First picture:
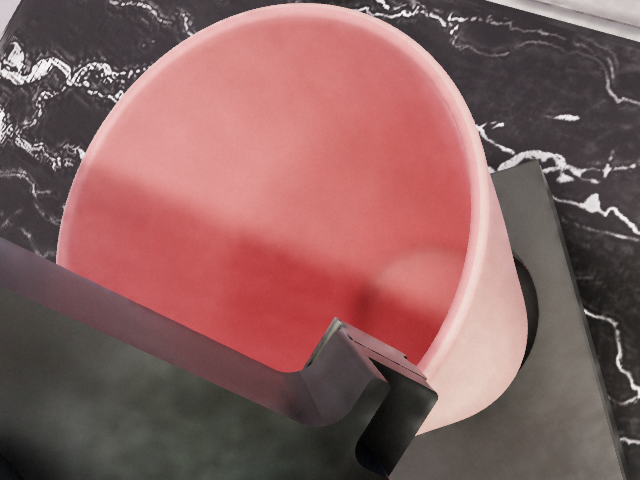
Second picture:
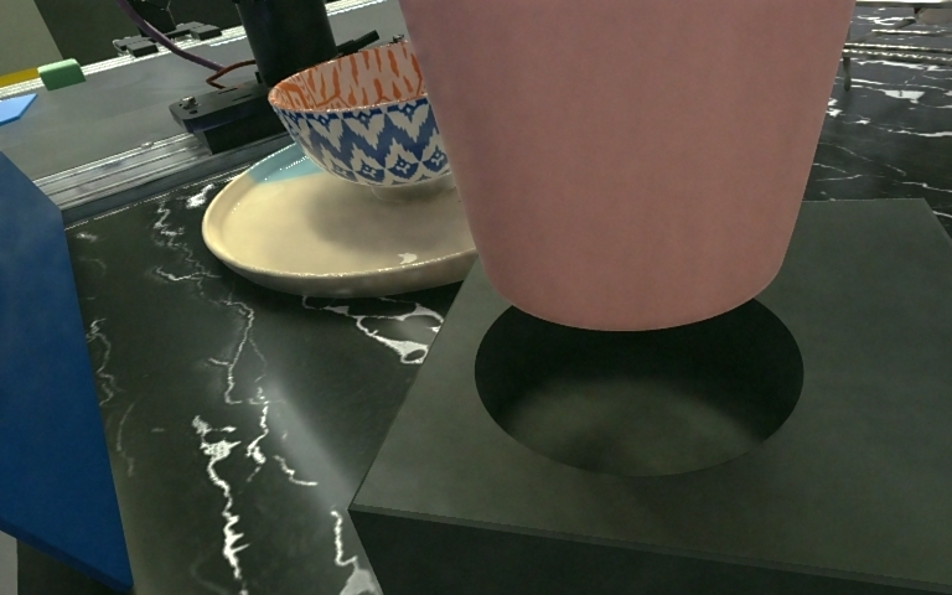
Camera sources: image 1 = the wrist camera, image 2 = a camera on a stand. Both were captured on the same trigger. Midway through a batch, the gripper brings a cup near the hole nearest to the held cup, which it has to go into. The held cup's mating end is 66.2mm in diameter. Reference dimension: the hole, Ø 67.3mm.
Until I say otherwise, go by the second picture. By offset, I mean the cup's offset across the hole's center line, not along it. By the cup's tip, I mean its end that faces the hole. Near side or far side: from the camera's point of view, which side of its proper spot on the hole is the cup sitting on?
Far side

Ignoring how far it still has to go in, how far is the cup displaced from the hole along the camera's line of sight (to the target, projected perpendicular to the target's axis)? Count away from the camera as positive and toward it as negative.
+9.7 mm

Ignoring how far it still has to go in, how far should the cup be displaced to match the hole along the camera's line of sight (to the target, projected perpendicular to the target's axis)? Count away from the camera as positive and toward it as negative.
-9.7 mm
